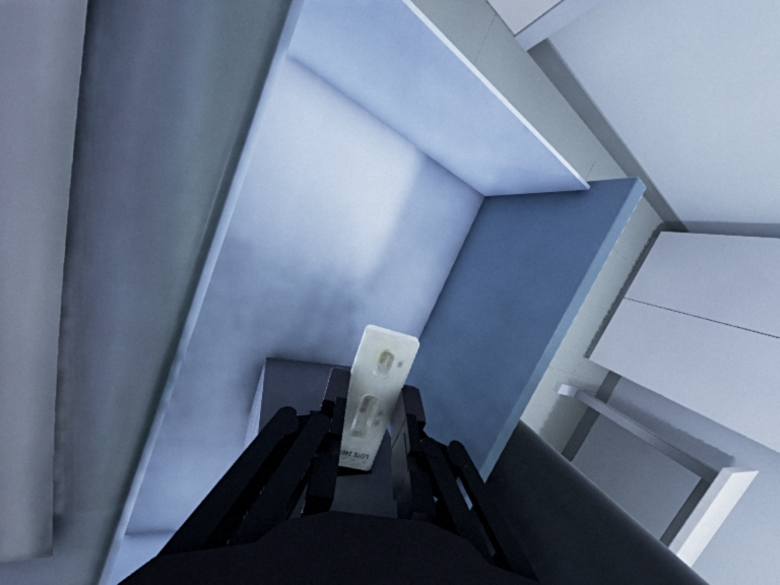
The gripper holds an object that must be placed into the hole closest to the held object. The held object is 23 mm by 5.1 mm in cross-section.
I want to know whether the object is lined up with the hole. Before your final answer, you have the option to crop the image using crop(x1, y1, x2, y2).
crop(250, 270, 490, 510)
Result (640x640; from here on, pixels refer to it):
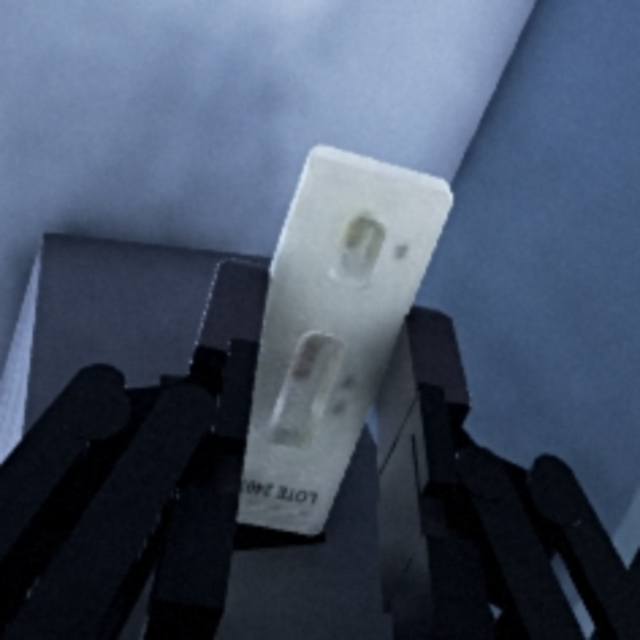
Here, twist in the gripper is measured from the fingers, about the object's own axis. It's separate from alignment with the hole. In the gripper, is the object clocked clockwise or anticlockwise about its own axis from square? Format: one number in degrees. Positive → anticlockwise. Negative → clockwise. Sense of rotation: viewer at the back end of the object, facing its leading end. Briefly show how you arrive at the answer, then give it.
Across its leading end, its midline runs from [192, 501] to [319, 525]
Square in the fingers, that would run from [192, 502] to [319, 525]
So it's rolled about 0°
Final answer: 0
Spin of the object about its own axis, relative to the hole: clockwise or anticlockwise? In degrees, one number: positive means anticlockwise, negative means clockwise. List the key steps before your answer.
Across its leading end, its midline runs from [192, 501] to [319, 525]
Matched to the hole, that would run from [191, 519] to [316, 508]
So it's rolled about 17° clockwise
Final answer: -17
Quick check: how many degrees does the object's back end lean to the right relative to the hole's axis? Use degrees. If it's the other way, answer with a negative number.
0
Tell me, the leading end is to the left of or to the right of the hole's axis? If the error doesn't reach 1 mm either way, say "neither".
neither
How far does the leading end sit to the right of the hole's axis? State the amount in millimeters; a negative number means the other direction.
-0.4
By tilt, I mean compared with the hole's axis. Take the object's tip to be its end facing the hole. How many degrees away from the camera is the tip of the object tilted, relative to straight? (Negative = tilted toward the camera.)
3°
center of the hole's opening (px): [254, 527]
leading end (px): [256, 513]
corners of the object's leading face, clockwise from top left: [194, 489], [319, 512], [319, 538], [189, 515]
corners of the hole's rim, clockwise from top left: [177, 512], [314, 503], [327, 542], [183, 555]
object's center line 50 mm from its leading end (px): [347, 269]
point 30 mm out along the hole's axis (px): [308, 382]
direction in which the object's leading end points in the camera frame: [-0.32, 0.92, 0.22]
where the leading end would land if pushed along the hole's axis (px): [251, 527]
